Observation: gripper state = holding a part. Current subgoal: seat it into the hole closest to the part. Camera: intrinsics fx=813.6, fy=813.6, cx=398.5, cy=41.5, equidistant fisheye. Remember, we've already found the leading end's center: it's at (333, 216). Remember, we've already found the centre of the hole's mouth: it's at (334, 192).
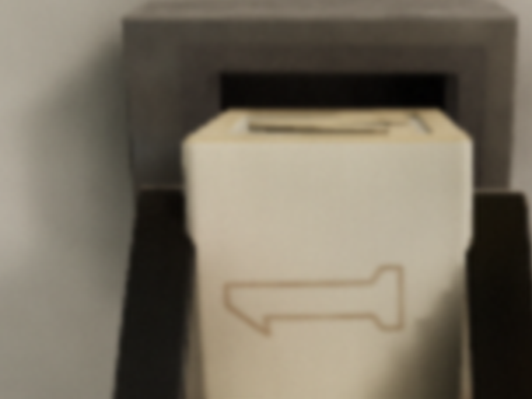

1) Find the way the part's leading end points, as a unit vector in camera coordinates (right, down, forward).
[-0.06, -0.02, 1.00]
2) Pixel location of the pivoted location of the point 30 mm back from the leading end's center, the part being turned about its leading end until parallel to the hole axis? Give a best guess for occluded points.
(336, 322)
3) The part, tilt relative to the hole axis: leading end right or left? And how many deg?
right, 1.1°
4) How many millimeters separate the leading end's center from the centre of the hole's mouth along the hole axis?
5 mm
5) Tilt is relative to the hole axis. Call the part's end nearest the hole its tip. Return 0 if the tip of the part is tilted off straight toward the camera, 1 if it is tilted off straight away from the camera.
1
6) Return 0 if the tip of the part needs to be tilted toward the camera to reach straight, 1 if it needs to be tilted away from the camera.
0
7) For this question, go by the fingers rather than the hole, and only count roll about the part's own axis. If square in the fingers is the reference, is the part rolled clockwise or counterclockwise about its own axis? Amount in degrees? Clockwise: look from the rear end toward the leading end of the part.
counterclockwise, 1.4°
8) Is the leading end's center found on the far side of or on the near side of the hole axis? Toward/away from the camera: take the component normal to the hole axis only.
far side
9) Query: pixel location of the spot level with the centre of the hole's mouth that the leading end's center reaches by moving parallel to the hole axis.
(333, 203)
